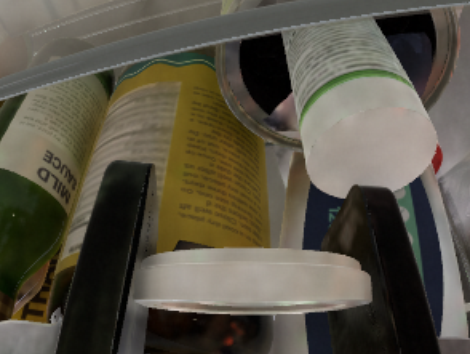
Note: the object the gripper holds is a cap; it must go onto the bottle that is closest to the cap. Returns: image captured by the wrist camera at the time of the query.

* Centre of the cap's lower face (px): (250,270)
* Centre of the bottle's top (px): (374,159)
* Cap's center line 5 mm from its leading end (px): (250,304)
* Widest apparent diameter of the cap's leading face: 219 px
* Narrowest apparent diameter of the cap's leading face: 37 px
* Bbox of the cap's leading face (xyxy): [141, 246, 360, 283]
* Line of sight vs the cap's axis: 81 degrees
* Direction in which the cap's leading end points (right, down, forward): [0.01, -0.88, 0.48]
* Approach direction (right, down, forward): [-0.01, -0.71, 0.70]
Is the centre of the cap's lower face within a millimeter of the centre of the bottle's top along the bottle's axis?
No
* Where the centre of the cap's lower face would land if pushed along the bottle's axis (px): (247,138)
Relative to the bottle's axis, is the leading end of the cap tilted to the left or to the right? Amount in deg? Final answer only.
Right, 5 degrees
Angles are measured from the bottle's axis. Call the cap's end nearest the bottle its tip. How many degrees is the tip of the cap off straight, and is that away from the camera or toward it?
15°, toward the camera
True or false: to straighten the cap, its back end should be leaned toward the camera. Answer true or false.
true
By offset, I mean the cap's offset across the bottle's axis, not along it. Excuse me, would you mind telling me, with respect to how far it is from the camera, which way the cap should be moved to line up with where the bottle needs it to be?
Farther from the camera
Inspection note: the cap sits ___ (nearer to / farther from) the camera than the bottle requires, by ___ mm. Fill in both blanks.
Nearer to, 13.2 mm
